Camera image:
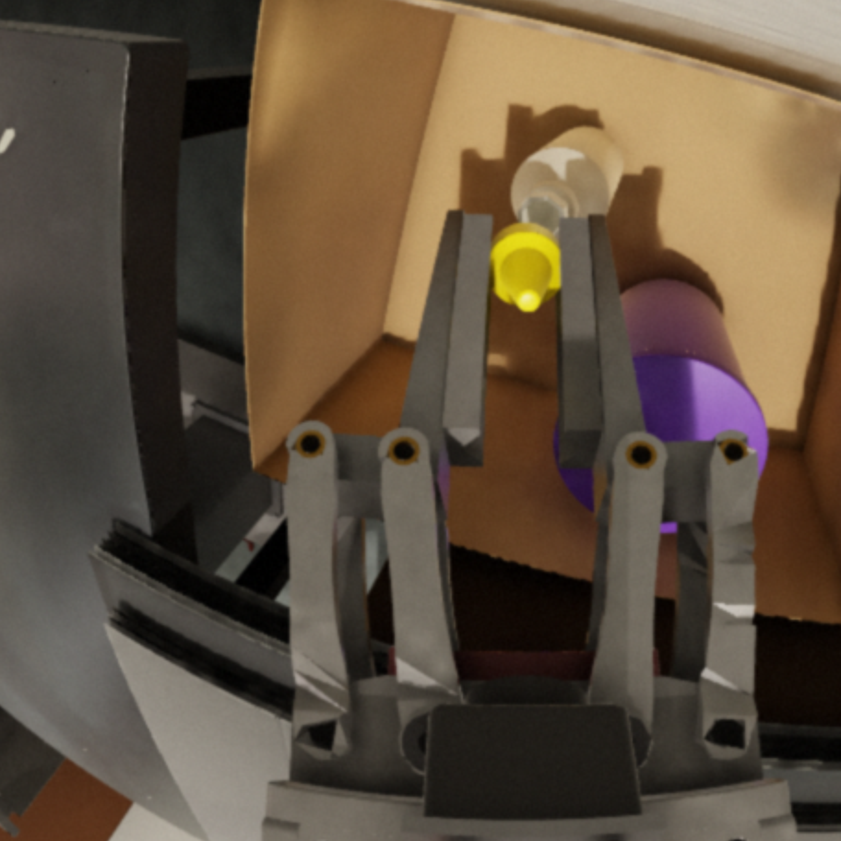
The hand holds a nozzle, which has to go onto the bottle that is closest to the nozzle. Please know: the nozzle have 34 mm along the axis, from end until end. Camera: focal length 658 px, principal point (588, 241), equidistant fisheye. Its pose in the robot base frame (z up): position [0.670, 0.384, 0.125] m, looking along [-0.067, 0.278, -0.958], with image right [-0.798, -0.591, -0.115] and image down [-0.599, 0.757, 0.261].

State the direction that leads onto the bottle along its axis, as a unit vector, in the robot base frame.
[0.00, 0.00, -1.00]
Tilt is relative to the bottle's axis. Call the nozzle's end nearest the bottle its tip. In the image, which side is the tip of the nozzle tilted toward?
Left
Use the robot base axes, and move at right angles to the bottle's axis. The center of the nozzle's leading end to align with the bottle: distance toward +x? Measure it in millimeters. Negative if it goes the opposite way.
3
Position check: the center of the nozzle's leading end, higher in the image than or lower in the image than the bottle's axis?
Lower
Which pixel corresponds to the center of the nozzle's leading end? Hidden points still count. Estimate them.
(525, 257)
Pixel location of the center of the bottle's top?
(541, 220)
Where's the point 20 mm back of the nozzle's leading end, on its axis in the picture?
(526, 281)
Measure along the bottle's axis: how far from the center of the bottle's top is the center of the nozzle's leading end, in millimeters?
26 mm
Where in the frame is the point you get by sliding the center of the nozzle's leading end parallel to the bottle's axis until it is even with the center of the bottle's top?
(542, 233)
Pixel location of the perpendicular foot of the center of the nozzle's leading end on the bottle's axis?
(522, 243)
